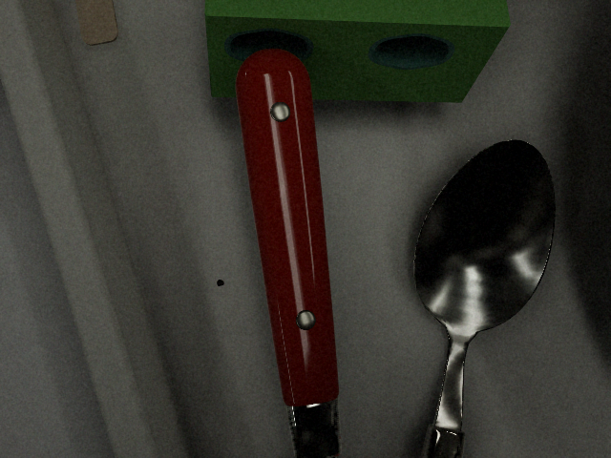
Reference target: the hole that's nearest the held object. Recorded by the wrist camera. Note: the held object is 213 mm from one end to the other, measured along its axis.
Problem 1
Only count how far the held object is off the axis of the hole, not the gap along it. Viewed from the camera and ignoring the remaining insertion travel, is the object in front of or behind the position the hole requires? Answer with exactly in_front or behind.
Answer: in_front
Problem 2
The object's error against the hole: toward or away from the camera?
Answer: Toward
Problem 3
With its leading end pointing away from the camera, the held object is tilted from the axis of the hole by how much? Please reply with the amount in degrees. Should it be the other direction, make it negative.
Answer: -20
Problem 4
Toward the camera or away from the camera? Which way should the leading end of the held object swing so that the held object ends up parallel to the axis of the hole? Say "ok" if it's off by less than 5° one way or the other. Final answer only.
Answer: away
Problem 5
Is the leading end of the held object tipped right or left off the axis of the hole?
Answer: left
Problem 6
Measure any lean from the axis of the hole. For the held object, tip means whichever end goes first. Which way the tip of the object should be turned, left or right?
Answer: It should be turned to the right.
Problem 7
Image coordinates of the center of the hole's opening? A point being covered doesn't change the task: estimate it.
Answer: (269, 47)
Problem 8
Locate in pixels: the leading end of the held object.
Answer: (268, 49)
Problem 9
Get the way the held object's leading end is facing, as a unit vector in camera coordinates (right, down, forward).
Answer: [-0.12, -0.99, 0.00]
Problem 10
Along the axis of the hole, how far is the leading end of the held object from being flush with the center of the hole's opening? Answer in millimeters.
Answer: 3 mm
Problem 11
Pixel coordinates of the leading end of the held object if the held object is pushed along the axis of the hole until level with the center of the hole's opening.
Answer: (268, 38)
